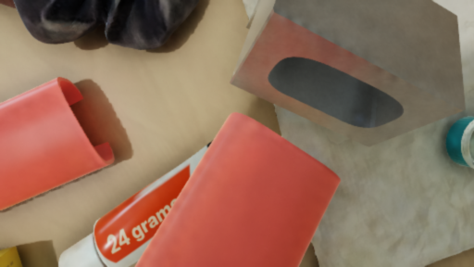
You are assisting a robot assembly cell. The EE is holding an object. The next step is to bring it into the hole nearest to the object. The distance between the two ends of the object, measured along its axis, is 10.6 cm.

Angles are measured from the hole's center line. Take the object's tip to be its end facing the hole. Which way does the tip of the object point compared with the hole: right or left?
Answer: Right

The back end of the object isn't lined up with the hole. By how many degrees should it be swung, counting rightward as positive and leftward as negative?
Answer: +14°

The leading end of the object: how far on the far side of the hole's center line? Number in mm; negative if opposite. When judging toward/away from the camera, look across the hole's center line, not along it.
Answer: +10
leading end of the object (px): (282, 149)
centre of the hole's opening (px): (334, 95)
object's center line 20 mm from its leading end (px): (253, 202)
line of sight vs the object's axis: 68 deg
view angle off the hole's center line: 53 deg

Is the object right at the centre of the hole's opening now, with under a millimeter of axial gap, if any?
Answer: no
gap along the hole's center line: 17 mm
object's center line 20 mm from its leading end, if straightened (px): (268, 208)
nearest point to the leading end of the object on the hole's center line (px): (326, 143)
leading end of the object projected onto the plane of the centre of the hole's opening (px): (292, 106)
